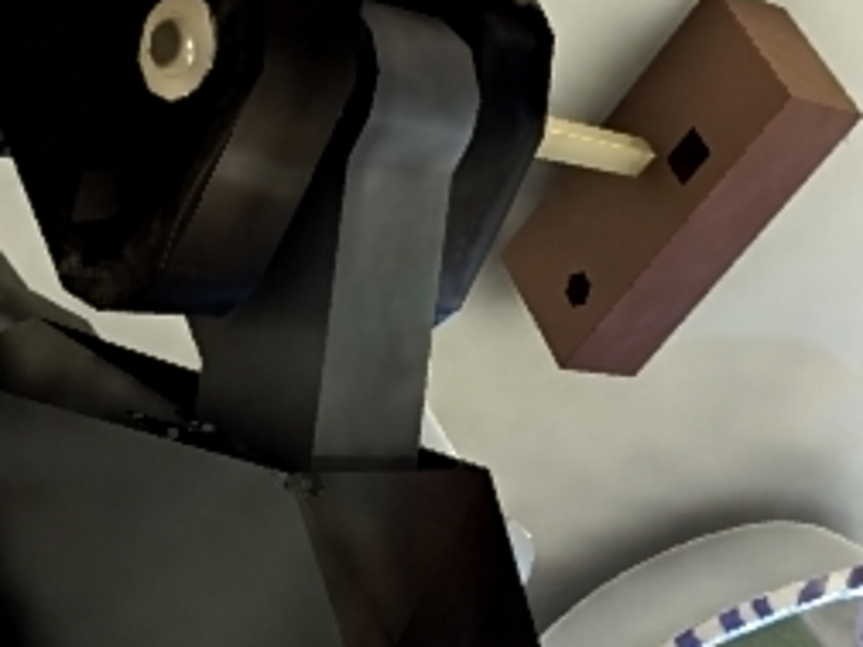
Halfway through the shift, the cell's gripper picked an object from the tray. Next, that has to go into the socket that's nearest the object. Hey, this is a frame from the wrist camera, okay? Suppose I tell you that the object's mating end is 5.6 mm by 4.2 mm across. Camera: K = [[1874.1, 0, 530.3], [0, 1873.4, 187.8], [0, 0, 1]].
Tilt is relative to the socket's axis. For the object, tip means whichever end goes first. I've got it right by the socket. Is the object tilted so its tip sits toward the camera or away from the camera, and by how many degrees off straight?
Tip away from the camera, 12°
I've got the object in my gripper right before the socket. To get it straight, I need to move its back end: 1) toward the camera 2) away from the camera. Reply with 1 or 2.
2
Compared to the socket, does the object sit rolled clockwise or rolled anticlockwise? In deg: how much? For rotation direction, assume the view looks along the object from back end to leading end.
Unclear from this view: somewhere between 7° clockwise and 27° anticlockwise. I'd look again from closer, or from another side.
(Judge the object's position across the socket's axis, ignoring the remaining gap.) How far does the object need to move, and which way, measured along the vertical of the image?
2.0 mm toward the top
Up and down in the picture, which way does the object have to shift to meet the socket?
Up
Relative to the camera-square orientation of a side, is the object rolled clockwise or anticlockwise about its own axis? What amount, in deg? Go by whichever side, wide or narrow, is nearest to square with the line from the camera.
Can't tell exactly from this view: probably between 59° clockwise and 25° clockwise. A closer look or another angle would help.
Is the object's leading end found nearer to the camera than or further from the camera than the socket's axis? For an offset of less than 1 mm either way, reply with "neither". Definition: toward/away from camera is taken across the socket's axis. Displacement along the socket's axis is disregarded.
further
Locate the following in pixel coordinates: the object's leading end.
[638, 157]
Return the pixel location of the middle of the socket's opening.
[688, 156]
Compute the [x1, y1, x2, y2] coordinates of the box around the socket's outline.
[665, 125, 711, 187]
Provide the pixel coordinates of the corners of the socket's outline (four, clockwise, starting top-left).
[693, 125], [711, 153], [683, 187], [665, 159]
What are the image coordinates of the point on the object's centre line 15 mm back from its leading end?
[588, 146]
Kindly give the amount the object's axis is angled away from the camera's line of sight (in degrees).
34
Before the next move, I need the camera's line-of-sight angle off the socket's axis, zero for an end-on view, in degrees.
44
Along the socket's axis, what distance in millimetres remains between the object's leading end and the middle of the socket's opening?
1.8 mm
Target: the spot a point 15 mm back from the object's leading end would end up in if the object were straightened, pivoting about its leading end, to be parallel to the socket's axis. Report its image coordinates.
[574, 143]
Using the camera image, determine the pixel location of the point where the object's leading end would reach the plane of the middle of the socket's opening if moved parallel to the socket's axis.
[645, 158]
